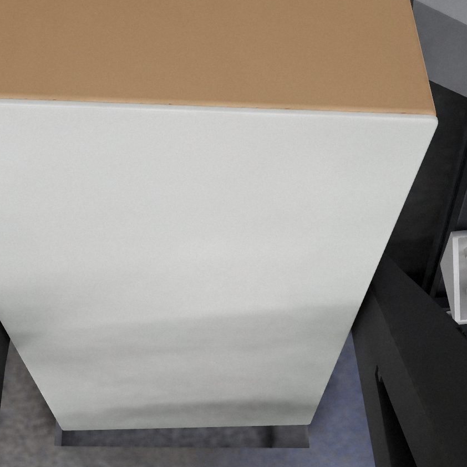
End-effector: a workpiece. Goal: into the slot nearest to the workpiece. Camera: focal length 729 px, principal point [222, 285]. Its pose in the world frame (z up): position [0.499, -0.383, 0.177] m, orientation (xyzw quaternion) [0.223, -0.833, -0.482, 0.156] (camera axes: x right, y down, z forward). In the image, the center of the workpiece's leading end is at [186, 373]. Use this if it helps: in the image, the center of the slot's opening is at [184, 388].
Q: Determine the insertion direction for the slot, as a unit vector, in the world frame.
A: [-0.37, 0.93, 0.00]

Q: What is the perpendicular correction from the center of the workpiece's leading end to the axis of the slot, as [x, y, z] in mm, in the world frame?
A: [-0.1, -0.1, 1.7]

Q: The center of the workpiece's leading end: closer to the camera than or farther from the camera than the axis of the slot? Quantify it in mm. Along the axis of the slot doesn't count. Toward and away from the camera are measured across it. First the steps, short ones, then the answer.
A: Leading end at [186, 373], slot at [184, 388]
Gap along the axis ≈ 5.7 mm
Pushed straight in, it lands at [183, 382]
Its miss has a component of 5.8 px farther from the camera
Scale that way ≈ 3.63 px/mm
Offset = 5.8 / 3.63 = 1.6 mm
=> Farther, 1.6 mm

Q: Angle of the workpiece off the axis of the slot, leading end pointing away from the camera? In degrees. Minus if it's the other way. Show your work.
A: If it were straight, the workpiece would be seen about 24° from end-on
It's seen about 22° from end-on
Its tail end leans 24 - 22 = 2° closer to the camera, so its leading end points farther from the camera
=> 2

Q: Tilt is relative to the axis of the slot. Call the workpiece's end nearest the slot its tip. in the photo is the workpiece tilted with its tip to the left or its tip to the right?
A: right

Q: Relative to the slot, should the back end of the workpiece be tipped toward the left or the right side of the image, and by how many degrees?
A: Toward the right side, 7 degrees

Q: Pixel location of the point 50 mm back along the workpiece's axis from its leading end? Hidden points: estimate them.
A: [185, 276]

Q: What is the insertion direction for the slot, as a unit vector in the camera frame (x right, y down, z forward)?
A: [-0.17, 0.49, 0.86]

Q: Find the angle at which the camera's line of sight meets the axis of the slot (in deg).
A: 22°

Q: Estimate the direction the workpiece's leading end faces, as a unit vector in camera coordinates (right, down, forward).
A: [-0.04, 0.48, 0.88]

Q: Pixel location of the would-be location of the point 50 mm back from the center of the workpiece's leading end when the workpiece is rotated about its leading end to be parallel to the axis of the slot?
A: [218, 274]

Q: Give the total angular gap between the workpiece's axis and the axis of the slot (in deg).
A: 7°
